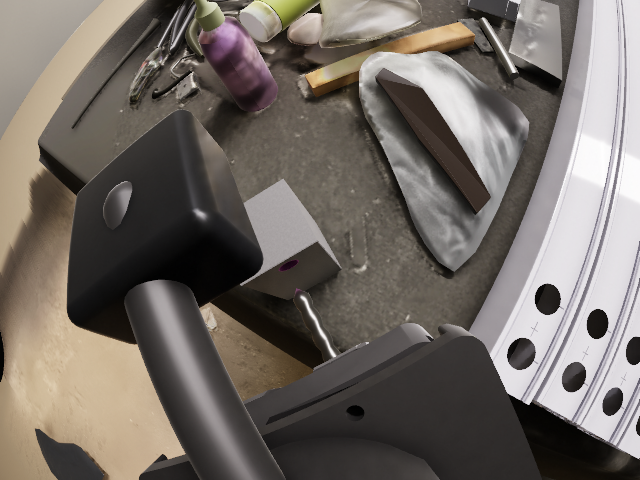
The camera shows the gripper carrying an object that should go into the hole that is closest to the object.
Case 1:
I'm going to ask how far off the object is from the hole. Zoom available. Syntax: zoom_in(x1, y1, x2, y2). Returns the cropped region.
zoom_in(240, 240, 360, 360)
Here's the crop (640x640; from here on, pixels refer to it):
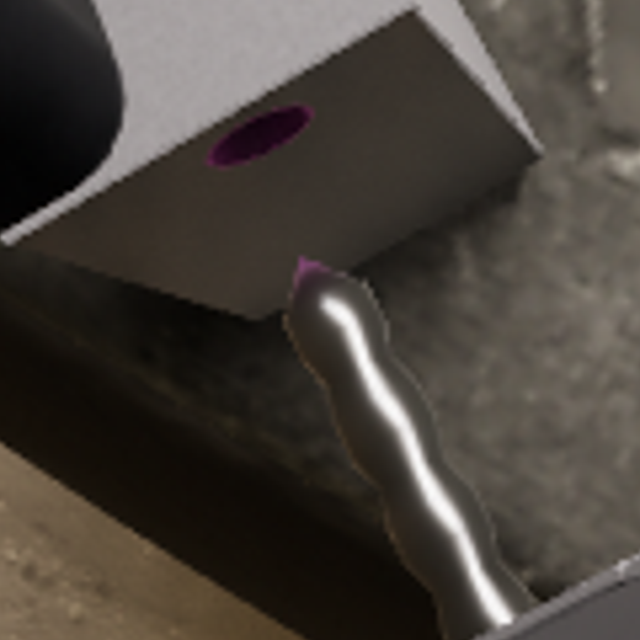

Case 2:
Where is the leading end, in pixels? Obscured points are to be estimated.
(300, 256)

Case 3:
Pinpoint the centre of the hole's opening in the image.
(259, 136)

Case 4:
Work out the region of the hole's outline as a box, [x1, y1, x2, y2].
[210, 107, 308, 165]

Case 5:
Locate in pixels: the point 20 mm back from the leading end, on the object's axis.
(386, 423)

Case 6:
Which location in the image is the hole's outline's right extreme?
(309, 112)

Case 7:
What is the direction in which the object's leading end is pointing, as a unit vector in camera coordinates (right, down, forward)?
[-0.46, -0.81, 0.36]

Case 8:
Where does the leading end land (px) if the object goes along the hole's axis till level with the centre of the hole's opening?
(244, 144)

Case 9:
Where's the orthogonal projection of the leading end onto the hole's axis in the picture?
(316, 248)

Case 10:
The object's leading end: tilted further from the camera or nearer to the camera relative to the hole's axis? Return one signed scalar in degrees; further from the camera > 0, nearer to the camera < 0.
1

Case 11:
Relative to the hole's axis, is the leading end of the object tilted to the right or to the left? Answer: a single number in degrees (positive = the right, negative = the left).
0

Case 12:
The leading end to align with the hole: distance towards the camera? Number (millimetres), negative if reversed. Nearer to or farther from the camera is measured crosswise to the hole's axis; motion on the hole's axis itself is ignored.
0.0

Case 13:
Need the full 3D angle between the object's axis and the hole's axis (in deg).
1
